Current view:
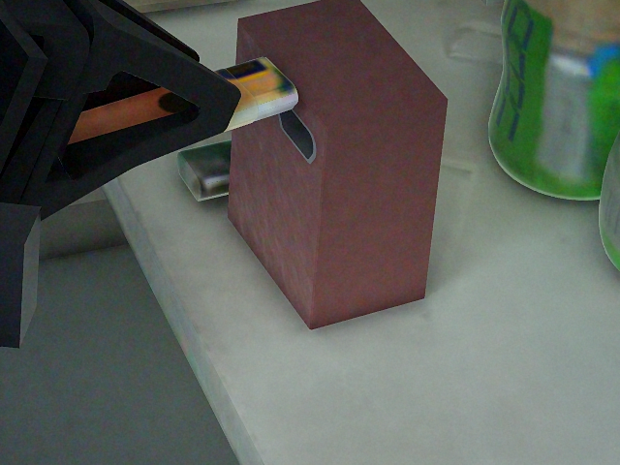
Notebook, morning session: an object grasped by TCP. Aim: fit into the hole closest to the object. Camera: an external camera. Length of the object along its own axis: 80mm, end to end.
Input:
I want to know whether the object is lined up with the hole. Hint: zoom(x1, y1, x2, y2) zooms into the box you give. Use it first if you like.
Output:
zoom(200, 0, 470, 270)
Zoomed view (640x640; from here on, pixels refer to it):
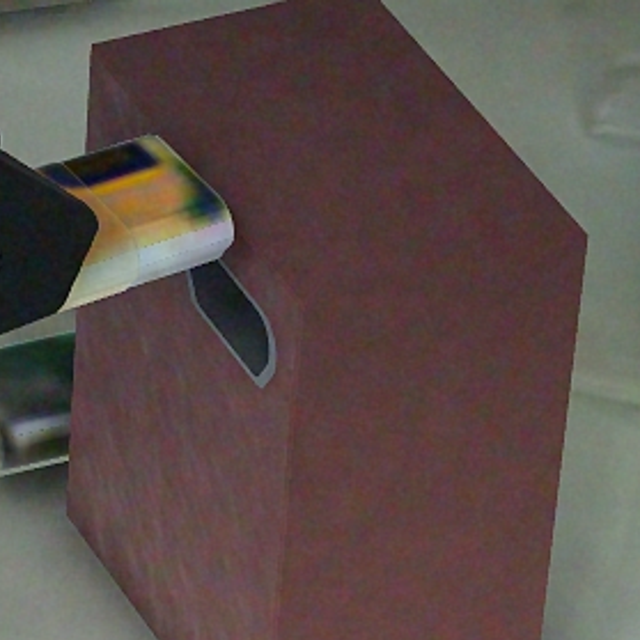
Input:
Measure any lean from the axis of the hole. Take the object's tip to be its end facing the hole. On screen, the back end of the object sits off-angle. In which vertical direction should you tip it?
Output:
Up
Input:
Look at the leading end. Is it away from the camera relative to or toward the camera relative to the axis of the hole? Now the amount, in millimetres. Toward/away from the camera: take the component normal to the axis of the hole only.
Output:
Toward, 3.8 mm
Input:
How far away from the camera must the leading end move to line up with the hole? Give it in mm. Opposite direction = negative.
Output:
3.8
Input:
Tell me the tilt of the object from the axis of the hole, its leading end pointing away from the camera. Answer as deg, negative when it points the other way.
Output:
3.7
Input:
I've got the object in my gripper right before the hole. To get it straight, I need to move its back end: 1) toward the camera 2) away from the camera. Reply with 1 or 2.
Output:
2
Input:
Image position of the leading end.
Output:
x=191, y=194
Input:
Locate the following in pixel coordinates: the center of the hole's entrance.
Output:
x=228, y=309
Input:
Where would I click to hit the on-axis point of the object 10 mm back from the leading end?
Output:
x=124, y=216
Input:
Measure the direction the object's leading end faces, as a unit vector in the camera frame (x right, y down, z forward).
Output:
[0.85, -0.30, 0.44]
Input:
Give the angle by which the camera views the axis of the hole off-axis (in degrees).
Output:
67.2 degrees
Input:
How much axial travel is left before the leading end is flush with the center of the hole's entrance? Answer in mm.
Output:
2.9 mm
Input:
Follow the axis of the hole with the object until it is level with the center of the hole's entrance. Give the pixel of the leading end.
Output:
x=211, y=190
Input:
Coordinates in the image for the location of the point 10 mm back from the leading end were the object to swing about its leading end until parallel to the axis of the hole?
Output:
x=121, y=211
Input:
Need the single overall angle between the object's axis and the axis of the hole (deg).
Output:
5.5 degrees
